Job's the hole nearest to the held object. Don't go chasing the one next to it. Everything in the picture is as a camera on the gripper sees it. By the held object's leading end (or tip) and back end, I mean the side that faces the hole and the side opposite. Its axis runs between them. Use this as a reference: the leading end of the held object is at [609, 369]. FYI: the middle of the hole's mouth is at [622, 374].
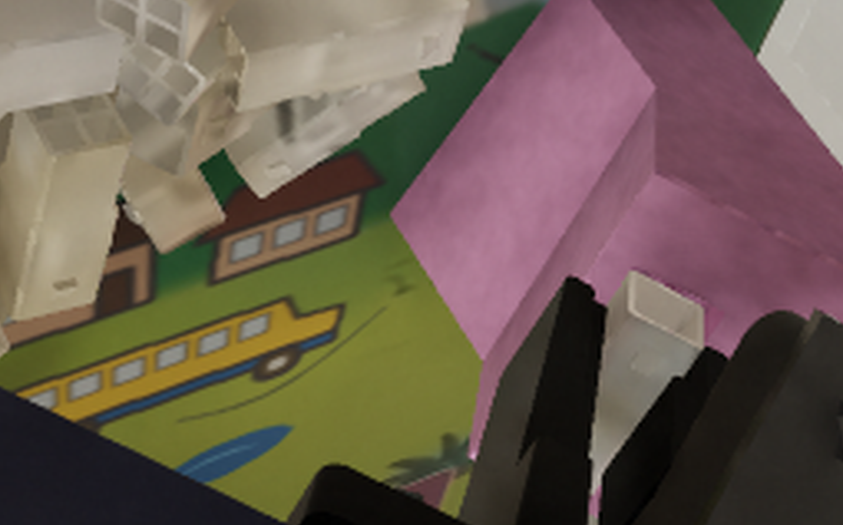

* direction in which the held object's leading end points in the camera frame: [0.07, -0.47, 0.88]
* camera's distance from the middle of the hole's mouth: 23.6 cm
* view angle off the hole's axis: 33 degrees
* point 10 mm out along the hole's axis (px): [620, 418]
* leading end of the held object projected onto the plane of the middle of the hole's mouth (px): [613, 280]

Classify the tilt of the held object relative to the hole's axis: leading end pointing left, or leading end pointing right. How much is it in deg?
right, 1 degree

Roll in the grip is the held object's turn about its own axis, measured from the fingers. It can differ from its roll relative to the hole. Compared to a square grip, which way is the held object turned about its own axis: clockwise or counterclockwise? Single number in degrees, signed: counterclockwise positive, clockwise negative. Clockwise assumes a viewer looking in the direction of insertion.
0

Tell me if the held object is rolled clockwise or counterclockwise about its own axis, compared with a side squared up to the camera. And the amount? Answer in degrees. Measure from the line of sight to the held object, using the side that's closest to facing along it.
clockwise, 27 degrees

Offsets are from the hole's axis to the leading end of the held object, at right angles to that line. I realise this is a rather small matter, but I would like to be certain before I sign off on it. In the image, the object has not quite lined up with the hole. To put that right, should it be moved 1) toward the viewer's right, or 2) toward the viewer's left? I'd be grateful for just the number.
1

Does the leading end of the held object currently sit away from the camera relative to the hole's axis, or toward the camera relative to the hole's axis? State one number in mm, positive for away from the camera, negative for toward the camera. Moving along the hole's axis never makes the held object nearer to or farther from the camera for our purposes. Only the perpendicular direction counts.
-14
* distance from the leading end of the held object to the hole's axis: 14 mm
